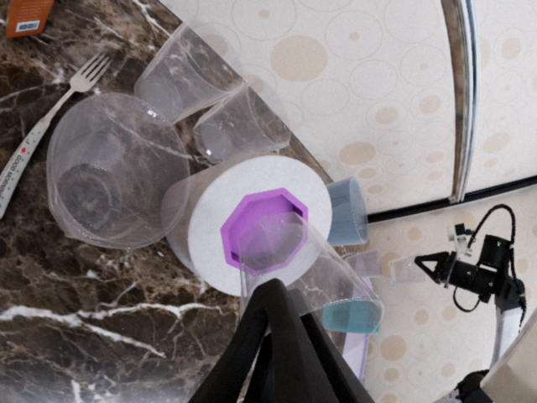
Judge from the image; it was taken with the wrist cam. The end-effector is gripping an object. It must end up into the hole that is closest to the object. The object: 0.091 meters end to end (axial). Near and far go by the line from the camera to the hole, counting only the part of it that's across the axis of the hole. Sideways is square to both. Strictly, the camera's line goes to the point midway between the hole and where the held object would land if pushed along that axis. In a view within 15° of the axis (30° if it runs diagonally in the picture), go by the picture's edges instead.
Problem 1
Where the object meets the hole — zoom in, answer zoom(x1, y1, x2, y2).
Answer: zoom(180, 170, 370, 360)
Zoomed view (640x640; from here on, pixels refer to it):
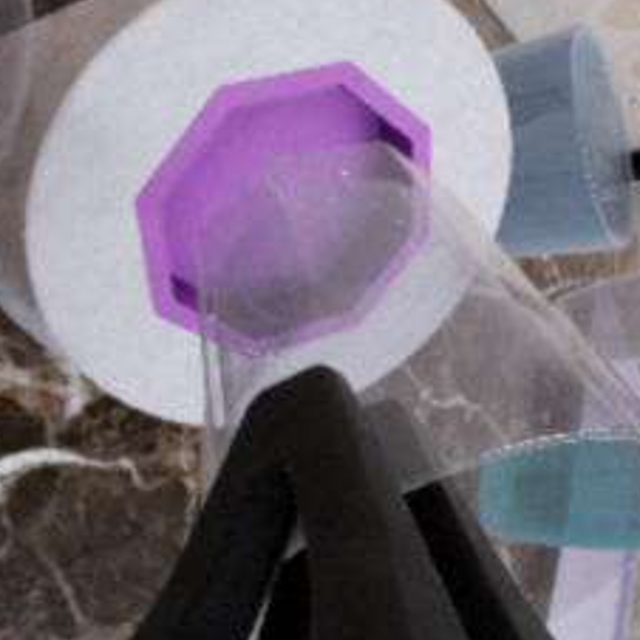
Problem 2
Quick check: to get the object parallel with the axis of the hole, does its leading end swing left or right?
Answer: Left
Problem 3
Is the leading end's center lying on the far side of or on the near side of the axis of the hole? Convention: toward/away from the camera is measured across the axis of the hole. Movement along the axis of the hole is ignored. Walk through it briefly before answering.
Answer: Leading end at [327, 255], hole at [296, 220]
Gap along the axis ≈ 12.4 mm
Pushed straight in, it lands at [306, 232]
Its miss has a component of 16.1 px to the far side
Scale that way ≈ 3.21 px/mm
Offset = 16.1 / 3.21 = 5.0 mm
Answer: Far side
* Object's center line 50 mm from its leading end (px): [392, 412]
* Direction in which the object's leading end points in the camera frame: [-0.23, -0.48, 0.85]
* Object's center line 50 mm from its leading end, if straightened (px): [437, 374]
